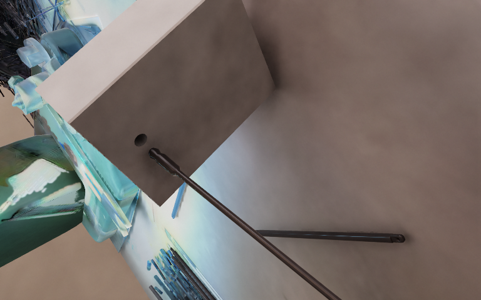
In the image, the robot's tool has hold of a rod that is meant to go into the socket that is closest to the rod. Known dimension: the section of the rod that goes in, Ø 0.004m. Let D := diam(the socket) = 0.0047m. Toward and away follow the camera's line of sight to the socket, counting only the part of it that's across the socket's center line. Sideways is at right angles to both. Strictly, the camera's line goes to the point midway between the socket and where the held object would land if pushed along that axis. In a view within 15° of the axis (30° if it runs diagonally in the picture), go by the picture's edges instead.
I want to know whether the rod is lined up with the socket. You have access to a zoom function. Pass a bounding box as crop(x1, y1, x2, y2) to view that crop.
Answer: crop(100, 110, 210, 220)
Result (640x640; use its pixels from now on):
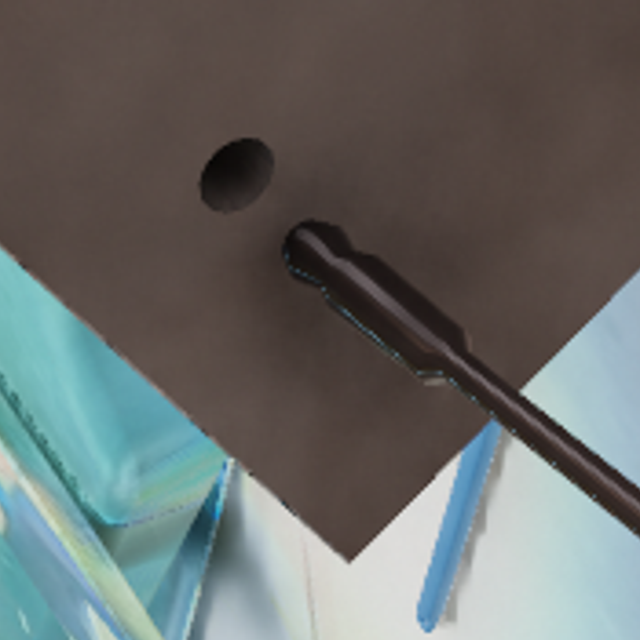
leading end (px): [299, 239]
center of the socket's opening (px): [237, 175]
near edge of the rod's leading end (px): [282, 224]
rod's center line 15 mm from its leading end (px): [463, 371]
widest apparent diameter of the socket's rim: 85 px
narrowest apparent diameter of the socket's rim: 62 px
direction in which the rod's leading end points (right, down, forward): [-0.69, -0.47, 0.55]
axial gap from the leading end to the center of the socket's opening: 0.7 mm
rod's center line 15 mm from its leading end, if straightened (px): [453, 373]
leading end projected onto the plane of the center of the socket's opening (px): [293, 233]
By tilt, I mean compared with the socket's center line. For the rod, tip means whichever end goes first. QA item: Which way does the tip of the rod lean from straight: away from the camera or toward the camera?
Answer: The tip leans 2° toward the camera.
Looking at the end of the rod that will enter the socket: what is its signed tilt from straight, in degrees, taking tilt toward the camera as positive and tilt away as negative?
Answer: 2°
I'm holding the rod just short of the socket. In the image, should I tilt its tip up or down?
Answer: Up
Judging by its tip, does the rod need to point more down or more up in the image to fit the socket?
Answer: up
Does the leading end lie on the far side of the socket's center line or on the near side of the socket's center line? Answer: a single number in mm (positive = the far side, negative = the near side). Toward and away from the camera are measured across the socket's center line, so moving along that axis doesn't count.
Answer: 6.2
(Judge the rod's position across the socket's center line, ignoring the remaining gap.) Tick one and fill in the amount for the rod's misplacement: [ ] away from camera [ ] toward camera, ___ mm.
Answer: Away from camera, 6.2 mm
